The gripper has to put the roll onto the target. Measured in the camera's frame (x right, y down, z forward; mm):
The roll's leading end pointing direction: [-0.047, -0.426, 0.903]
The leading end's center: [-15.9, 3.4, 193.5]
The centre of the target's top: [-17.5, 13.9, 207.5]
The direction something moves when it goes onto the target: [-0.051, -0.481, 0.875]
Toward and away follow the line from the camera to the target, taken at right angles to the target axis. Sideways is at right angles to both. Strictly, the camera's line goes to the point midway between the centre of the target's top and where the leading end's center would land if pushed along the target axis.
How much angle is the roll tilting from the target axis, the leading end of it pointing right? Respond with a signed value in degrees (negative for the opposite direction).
0
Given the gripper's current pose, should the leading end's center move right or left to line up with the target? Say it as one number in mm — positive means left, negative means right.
0.1
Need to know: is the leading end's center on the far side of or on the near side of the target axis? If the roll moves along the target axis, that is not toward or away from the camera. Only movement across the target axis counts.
near side
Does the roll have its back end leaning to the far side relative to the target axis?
no
